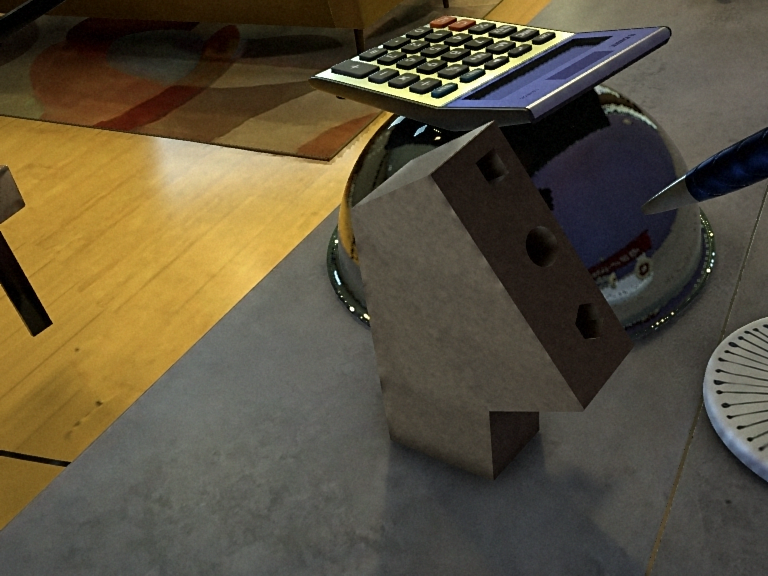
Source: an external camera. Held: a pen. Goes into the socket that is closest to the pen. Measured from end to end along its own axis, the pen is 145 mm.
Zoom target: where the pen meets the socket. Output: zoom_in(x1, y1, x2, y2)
zoom_in(408, 60, 768, 420)
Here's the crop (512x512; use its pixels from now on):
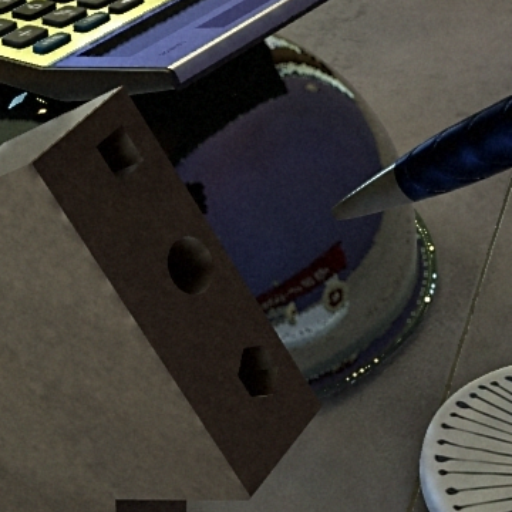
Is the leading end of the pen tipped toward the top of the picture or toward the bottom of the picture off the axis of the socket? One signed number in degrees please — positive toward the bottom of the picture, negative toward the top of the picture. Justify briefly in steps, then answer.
Leading end at (336, 213)
30 mm back along its center line: (486, 144)
If it were straight, that would be at (487, 173)
The difference has a component of 28.8 px toward the top of the picture
At about 6.21 px/mm, that's 28.8 / 6.21 = 4.6 mm
Its back end leans asin(4.6 / 30) = 9° that way, so its leading end points toward the bottom of the picture
=> 9
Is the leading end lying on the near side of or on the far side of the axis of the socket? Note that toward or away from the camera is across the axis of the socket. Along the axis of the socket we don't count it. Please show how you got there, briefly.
Leading end at (336, 213), socket at (191, 265)
Gap along the axis ≈ 33.1 mm
Pushed straight in, it lands at (208, 247)
Its miss has a component of 21.5 px to the far side
Scale that way ≈ 3.5 px/mm
Offset = 21.5 / 3.5 = 6.1 mm
=> Far side
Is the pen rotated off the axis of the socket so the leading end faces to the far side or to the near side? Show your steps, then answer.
If it were straight, the pen would be seen about 52° from end-on
It's seen about 57° from end-on
Its back end leans 57 - 52 = 5° to the far side, so its leading end points to the near side
=> Near side
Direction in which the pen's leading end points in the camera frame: [-0.54, 0.30, 0.79]
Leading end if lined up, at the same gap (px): (318, 233)
